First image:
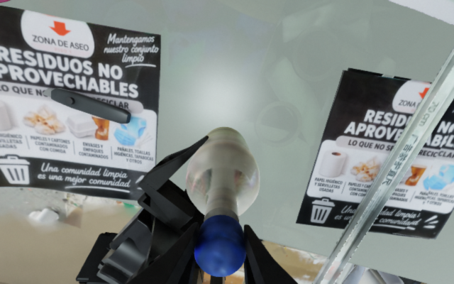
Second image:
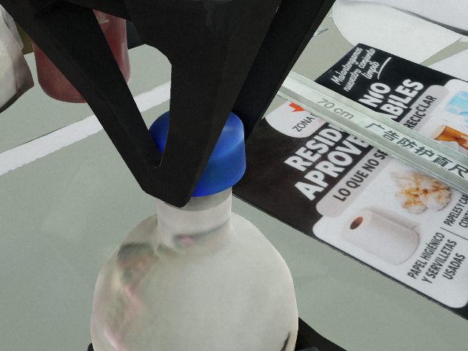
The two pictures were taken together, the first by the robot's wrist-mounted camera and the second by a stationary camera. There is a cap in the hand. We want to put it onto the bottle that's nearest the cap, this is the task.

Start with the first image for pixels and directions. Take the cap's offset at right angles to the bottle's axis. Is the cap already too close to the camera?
No
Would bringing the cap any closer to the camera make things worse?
No
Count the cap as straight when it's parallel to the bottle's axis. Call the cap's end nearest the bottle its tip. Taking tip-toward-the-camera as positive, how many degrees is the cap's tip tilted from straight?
-6 degrees
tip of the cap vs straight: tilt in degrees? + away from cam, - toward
+6°
